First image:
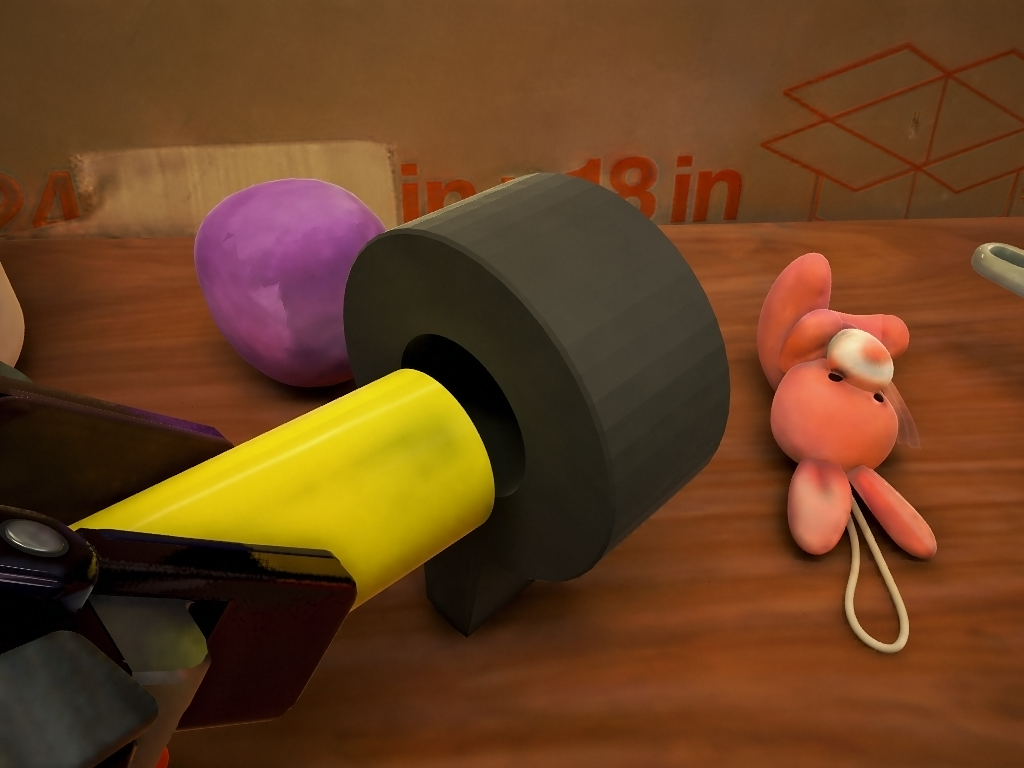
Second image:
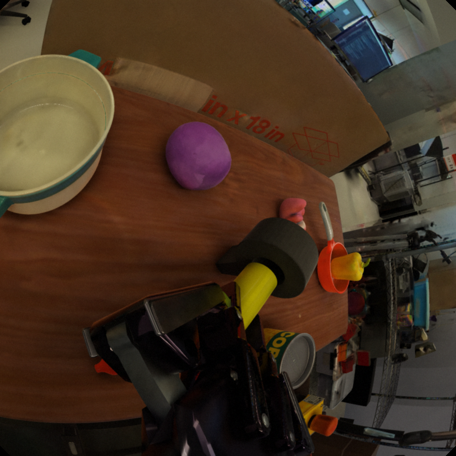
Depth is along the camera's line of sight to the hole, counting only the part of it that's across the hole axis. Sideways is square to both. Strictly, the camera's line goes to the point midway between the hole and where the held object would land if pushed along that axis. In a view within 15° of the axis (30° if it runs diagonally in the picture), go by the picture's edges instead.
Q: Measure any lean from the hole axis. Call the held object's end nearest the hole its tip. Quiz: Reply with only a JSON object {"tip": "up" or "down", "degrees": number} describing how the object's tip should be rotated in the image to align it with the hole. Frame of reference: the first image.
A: {"tip": "up", "degrees": 3.0}

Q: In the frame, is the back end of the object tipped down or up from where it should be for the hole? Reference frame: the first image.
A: up

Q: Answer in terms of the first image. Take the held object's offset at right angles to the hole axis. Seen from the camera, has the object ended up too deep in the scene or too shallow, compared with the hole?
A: Too deep

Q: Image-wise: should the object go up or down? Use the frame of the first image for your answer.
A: Up
